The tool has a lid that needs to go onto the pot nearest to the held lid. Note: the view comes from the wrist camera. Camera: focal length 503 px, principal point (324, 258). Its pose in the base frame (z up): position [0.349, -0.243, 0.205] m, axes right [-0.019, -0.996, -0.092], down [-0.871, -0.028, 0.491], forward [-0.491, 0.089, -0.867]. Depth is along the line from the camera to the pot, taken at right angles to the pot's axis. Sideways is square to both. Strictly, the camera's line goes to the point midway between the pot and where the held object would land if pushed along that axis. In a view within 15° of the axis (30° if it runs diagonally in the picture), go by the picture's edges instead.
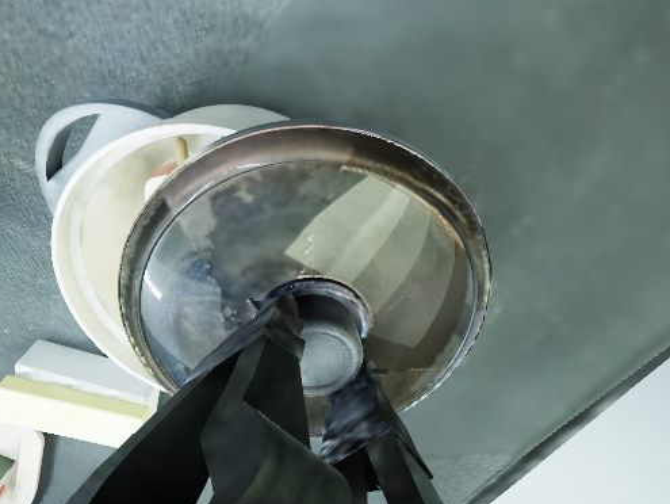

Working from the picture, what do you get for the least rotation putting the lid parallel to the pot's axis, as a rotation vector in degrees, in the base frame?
[-10, 0, 0]

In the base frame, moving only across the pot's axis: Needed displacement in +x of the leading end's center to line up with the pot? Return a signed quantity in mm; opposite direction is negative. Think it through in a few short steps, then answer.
Move right ≈ -31.7 mm, along [-0.37, -0.93, 0.00]
Move away from the camera ≈ 19.1 mm, along [-0.93, 0.37, 0.00]
x: -31.7 × -0.37 + 19.1 × -0.93 = -6.0 mm
Final answer: -6.0

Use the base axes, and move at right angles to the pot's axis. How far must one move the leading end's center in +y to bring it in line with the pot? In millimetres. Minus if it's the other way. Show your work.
Move right ≈ -31.7 mm, along [-0.37, -0.93, 0.00]
Move away from the camera ≈ 19.1 mm, along [-0.93, 0.37, 0.00]
y: -31.7 × -0.93 + 19.1 × 0.37 = 36.5 mm
Final answer: +36.5

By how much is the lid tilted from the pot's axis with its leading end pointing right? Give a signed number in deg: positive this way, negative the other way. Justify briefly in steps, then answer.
Leading end at (309, 298)
30 mm back along its center line: (315, 360)
If it were straight, that would be at (296, 360)
The difference has a component of 18.2 px right
At about 3.68 px/mm, that's 18.2 / 3.68 = 4.9 mm
Its tail end leans asin(4.9 / 30) = 9° that way, so its leading end points left
Final answer: -9

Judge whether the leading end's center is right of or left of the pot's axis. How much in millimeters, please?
Right, 31.7 mm

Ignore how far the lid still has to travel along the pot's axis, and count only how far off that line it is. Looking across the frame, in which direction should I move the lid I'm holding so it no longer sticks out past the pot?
To the left.

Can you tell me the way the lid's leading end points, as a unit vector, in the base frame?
[0.00, 0.18, -0.98]

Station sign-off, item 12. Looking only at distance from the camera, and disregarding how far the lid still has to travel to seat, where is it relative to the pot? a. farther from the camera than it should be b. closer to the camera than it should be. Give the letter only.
b

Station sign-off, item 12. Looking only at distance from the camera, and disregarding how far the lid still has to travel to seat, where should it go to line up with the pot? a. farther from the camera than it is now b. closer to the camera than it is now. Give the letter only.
a

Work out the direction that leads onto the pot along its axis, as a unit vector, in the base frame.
[0.00, 0.00, -1.00]

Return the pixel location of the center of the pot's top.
(212, 288)

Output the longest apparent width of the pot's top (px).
335 px

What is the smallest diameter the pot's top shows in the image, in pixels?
270 px

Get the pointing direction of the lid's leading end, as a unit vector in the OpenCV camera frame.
[-0.09, -0.49, 0.87]

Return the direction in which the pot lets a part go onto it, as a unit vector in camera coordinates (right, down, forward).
[0.09, -0.49, 0.87]

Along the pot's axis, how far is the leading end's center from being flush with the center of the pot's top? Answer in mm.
12.6 mm

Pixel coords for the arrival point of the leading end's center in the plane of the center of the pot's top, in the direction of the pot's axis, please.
(313, 277)

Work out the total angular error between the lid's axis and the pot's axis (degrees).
10 degrees

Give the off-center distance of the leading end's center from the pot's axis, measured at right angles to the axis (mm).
37.0 mm
